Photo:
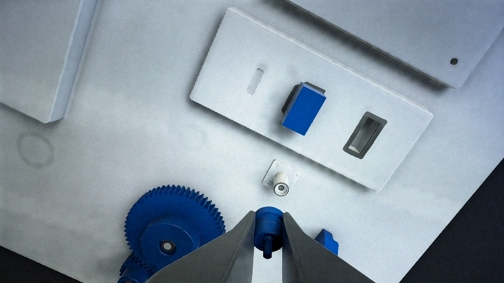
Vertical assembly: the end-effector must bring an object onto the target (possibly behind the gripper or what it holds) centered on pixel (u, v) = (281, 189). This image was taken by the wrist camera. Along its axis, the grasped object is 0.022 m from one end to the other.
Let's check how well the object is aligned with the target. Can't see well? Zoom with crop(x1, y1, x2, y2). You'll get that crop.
crop(190, 150, 320, 280)
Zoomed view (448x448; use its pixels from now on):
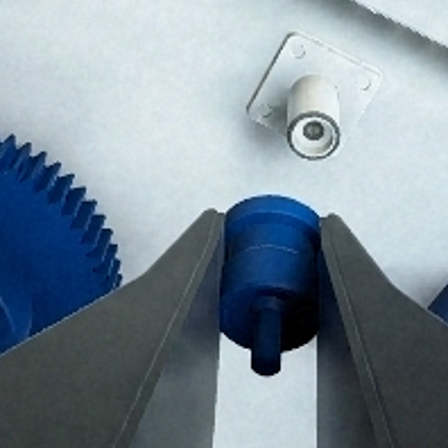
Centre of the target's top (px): (313, 137)
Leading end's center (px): (272, 231)
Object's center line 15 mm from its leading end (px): (268, 320)
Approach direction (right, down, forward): [0.08, -0.30, 0.95]
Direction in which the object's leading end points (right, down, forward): [0.08, -0.54, 0.84]
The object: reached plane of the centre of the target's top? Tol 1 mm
No
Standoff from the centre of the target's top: 23.9 mm
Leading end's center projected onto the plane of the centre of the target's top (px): (277, 150)
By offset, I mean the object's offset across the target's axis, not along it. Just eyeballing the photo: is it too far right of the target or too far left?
It's too far left.
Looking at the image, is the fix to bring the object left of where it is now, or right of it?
The fix is to bring it right.
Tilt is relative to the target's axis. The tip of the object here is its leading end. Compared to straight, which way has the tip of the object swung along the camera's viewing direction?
Toward the camera
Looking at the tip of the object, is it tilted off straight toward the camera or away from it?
Toward
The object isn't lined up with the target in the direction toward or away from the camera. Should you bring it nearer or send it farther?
Nearer
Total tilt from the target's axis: 15 degrees
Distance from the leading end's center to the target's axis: 6.3 mm
